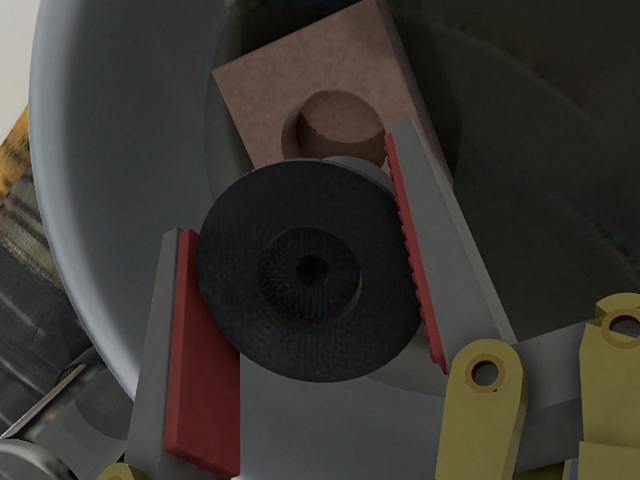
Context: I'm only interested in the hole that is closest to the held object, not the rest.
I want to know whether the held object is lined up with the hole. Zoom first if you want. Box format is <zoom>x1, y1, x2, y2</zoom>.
<zoom>240, 0, 590, 350</zoom>
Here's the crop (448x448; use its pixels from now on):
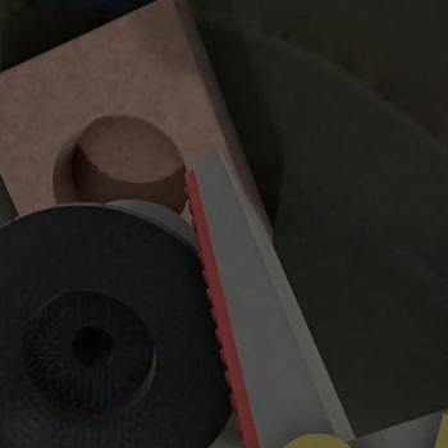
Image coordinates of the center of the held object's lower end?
[132, 279]
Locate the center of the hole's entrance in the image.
[119, 185]
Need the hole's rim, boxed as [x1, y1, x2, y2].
[52, 114, 188, 252]
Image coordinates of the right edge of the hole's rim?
[188, 188]
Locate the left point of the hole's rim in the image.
[52, 182]
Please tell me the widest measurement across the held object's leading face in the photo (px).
163
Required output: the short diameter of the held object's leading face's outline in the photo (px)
152
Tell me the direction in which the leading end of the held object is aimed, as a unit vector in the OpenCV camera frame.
[0.21, -0.33, 0.92]
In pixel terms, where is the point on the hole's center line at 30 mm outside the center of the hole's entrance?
[97, 206]
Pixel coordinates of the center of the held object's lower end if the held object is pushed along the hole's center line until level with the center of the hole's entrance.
[176, 206]
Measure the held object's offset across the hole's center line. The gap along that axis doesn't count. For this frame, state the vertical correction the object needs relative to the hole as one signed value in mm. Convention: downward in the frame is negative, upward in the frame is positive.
+5.8 mm
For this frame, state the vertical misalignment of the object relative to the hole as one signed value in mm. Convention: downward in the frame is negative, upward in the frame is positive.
-5.8 mm
